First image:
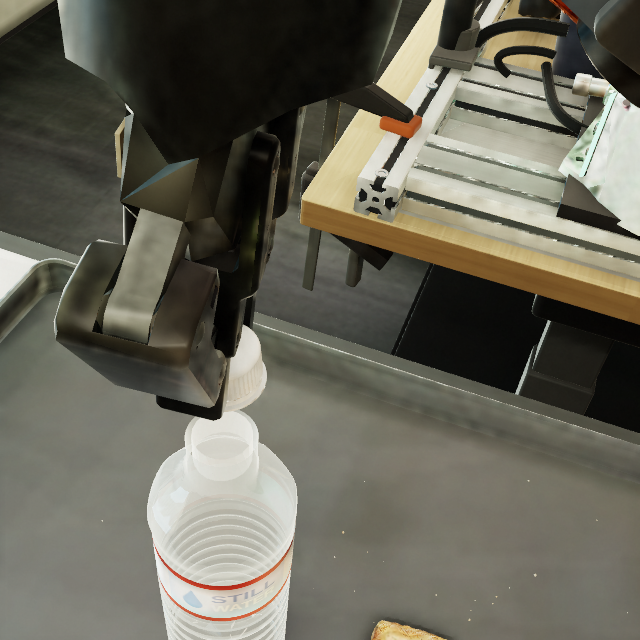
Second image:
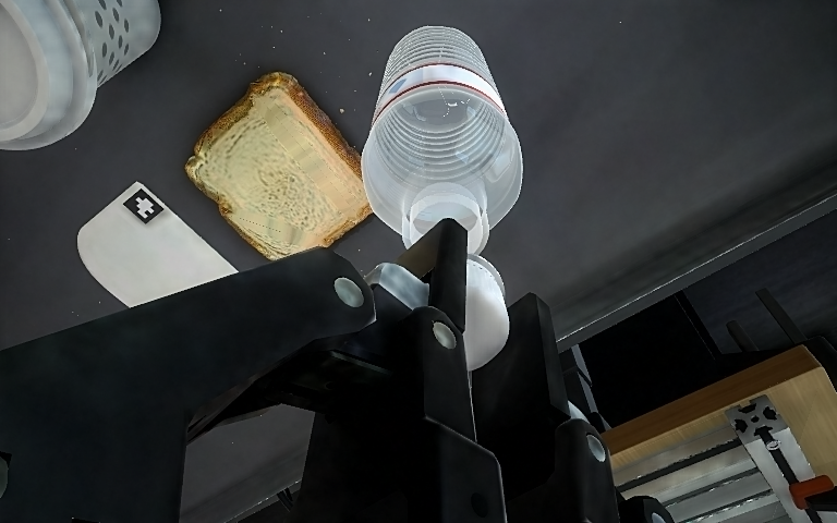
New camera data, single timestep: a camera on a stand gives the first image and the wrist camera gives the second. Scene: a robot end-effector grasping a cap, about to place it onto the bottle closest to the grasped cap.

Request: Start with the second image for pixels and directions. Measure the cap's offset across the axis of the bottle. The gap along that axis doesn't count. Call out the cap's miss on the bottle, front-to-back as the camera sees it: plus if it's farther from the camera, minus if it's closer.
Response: +2.2 mm
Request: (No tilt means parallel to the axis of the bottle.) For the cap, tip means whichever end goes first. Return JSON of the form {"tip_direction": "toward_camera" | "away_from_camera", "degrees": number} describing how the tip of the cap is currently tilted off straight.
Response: {"tip_direction": "away_from_camera", "degrees": 6}
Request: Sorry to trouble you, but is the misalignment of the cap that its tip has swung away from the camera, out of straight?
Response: Yes
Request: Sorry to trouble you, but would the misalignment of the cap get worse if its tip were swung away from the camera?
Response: Yes
